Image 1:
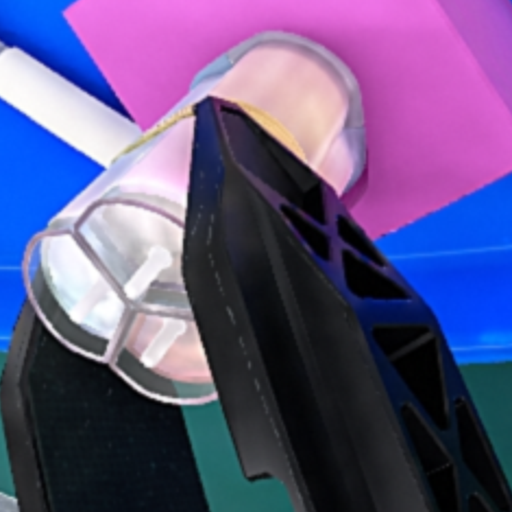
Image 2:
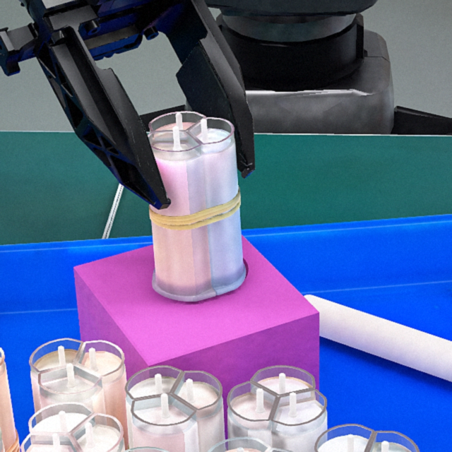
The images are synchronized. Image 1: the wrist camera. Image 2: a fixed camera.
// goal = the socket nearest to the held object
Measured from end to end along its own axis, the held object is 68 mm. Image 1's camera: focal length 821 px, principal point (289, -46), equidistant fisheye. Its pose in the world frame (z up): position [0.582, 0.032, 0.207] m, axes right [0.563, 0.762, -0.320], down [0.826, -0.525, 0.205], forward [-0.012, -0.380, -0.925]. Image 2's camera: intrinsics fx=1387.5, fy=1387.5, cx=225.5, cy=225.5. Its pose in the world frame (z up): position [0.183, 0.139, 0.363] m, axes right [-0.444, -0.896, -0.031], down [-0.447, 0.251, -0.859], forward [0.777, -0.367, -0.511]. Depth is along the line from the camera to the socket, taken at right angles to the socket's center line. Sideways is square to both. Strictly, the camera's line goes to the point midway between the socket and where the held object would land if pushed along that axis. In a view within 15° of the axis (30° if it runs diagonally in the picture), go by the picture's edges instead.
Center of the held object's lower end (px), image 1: (278, 122)
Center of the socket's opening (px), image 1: (281, 143)
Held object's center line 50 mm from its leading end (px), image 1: (174, 255)
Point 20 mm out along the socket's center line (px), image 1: (244, 188)
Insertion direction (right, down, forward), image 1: [0.32, -0.20, 0.93]
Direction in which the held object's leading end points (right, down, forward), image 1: [0.30, -0.22, 0.93]
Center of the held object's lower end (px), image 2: (197, 275)
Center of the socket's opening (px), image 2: (199, 270)
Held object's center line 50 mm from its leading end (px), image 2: (189, 163)
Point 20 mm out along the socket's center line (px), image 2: (197, 227)
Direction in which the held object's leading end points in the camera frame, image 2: [0.05, 0.86, 0.50]
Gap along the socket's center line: 0.8 mm
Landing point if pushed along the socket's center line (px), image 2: (197, 277)
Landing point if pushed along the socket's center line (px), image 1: (280, 121)

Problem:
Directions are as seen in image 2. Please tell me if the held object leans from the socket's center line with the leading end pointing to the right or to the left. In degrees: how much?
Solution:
Right, 1 degree

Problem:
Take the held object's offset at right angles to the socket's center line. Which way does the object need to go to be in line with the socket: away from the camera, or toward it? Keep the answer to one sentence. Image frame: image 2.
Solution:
It needs to go away from the camera.

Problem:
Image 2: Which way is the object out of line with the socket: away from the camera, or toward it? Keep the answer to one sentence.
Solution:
It is out of line toward the camera.

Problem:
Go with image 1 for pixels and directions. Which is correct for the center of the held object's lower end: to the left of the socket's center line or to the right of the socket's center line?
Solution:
Left

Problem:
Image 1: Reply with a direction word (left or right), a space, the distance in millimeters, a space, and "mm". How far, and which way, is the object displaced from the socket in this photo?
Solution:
left 3.1 mm
